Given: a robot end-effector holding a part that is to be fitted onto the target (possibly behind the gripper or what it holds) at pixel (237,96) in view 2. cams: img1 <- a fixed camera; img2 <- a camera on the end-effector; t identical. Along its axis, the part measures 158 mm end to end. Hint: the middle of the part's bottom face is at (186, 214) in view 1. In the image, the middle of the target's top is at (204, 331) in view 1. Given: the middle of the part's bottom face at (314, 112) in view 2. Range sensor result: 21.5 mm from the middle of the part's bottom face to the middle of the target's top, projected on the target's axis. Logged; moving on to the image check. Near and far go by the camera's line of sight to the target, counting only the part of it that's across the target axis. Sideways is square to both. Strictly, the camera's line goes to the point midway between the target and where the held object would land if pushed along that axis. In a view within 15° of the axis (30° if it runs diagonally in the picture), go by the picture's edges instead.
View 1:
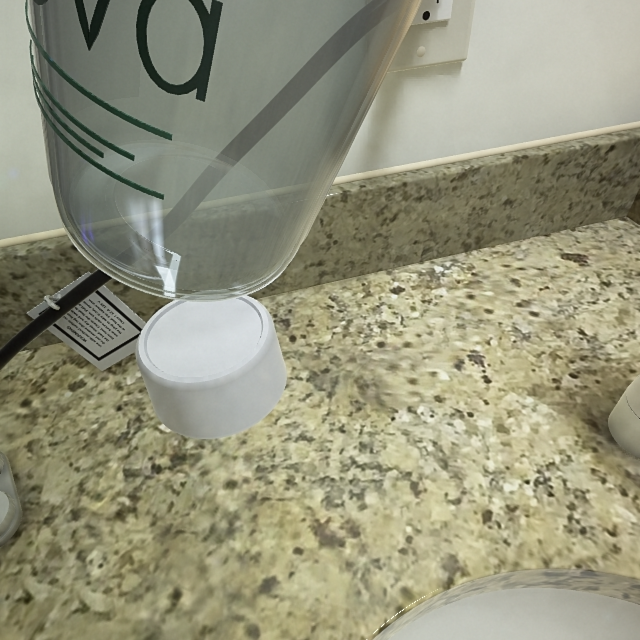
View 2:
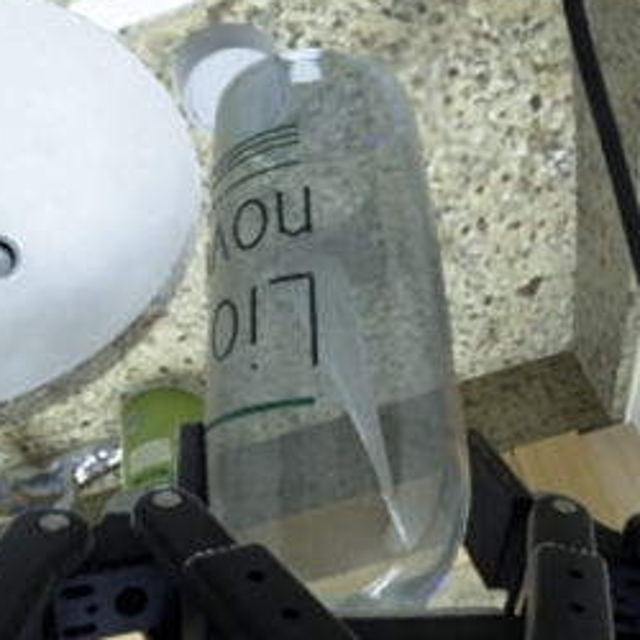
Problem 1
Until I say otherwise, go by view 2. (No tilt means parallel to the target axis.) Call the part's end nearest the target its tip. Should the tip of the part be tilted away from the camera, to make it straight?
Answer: Yes
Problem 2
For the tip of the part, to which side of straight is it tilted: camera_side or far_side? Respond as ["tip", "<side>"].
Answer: ["tip", "camera_side"]
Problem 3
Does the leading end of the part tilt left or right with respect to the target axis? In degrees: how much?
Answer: right, 16°
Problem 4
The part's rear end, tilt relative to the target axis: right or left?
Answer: left
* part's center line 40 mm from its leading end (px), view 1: (217, 50)
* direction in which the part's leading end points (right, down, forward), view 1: [-0.35, 0.57, 0.75]
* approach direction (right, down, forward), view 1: [0.05, 0.72, 0.70]
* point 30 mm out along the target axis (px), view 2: (254, 139)
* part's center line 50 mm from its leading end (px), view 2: (325, 263)
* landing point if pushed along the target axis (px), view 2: (297, 83)
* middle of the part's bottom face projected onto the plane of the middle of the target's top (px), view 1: (205, 283)
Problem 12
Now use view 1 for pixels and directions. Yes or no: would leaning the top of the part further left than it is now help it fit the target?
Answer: yes
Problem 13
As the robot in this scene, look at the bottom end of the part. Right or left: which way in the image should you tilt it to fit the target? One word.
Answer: right
